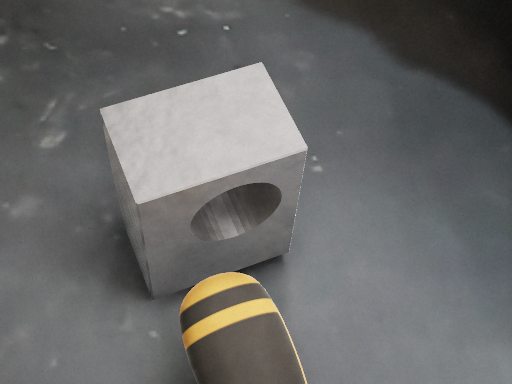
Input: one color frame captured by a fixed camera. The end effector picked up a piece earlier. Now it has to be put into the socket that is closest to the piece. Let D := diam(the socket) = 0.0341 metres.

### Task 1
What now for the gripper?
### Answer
Swing the piece's back end 9 degrees to the near side, pivoting on its leading end. Shift the piece 16.3 mm right and 5.1 mm to the far side. Then push it straight in.
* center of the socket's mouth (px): [236, 212]
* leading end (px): [211, 278]
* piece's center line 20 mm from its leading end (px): [233, 336]
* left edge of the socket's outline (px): [190, 233]
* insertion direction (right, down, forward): [-0.38, -0.80, 0.47]
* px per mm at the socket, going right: 2.9
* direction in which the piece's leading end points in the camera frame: [-0.37, -0.87, 0.33]
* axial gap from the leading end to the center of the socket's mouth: 20.9 mm
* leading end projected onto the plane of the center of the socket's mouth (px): [189, 226]
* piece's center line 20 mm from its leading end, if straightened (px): [234, 332]
